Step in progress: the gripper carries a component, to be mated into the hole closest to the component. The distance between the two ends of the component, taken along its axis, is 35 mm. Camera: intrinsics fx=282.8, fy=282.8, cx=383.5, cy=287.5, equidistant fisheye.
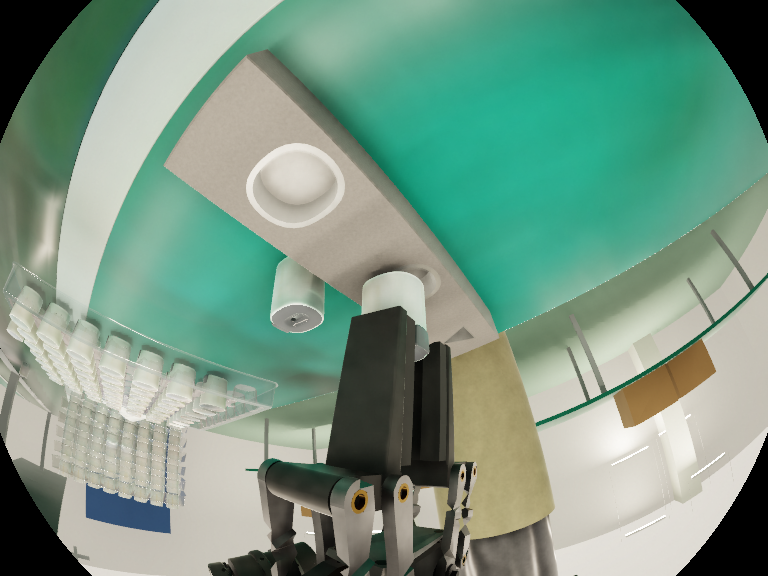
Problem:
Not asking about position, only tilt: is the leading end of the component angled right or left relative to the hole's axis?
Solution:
Right
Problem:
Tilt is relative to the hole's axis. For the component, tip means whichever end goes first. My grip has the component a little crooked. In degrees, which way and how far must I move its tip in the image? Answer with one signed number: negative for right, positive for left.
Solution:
8°
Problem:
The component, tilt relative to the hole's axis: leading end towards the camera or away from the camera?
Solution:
Towards
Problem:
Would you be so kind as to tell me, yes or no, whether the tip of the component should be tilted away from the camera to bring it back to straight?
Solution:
Yes
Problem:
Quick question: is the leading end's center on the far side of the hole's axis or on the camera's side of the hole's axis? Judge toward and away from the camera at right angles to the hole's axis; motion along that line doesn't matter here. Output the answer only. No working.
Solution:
Camera's side
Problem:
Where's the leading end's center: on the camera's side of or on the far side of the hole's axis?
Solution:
Camera's side
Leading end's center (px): (393, 289)
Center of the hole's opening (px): (406, 287)
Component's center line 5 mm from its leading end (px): (393, 297)
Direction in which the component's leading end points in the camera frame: [0.01, -0.83, 0.55]
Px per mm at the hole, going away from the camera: 1.2
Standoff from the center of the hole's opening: 4.5 mm
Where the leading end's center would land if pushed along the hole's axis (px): (392, 282)
